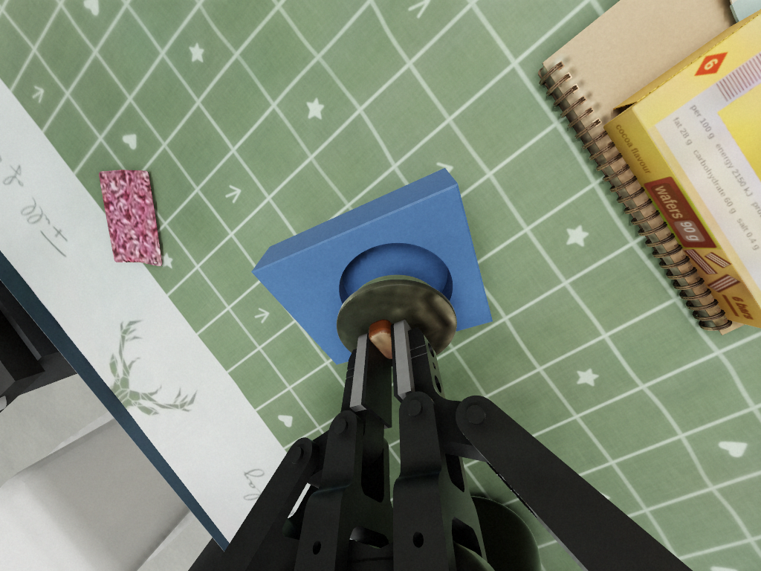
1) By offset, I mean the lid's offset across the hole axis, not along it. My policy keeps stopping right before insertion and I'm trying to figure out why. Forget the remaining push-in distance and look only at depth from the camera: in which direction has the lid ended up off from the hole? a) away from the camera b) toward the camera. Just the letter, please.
a
